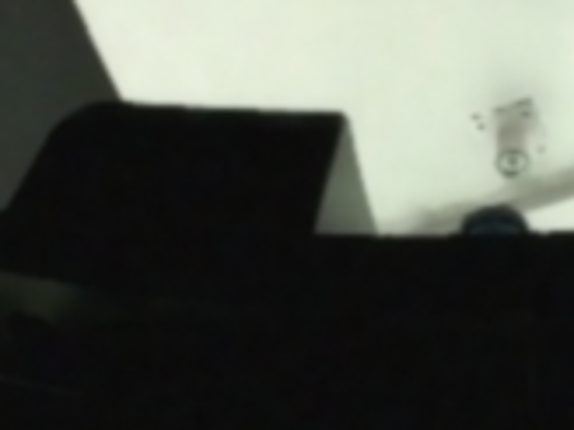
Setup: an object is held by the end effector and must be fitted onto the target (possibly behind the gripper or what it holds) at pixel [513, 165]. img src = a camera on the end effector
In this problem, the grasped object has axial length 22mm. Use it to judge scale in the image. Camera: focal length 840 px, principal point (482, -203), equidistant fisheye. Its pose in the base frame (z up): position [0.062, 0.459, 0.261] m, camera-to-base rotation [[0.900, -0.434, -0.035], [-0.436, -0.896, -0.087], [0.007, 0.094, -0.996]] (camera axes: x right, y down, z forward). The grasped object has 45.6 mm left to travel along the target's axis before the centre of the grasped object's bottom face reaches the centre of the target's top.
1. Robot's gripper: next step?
Swing the object's rear end 2° toward the viewer, pivoting on its leading end. Move the object 5.0 mm to the right and 11.3 mm away from the viewer. Then push it straight on.
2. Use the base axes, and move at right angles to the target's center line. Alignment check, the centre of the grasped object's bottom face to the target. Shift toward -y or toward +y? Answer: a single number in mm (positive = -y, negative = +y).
+12.4
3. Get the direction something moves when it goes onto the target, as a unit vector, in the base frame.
[0.00, 0.00, -1.00]
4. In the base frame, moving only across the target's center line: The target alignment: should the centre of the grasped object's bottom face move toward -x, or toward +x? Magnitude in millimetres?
+x, 0.3 mm
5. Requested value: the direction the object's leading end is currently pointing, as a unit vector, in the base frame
[0.01, 0.04, -1.00]
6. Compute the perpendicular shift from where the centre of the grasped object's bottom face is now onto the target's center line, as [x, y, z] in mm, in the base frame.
[0.3, -12.4, 0.0]
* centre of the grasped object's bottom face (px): (494, 232)
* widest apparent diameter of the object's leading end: 73 px
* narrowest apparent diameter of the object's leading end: 55 px
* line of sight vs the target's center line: 31°
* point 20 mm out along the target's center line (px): (516, 208)
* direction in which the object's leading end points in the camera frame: [-0.01, -0.14, 0.99]
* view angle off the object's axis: 38°
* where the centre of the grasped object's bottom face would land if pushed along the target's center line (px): (490, 127)
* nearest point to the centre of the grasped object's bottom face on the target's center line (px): (522, 274)
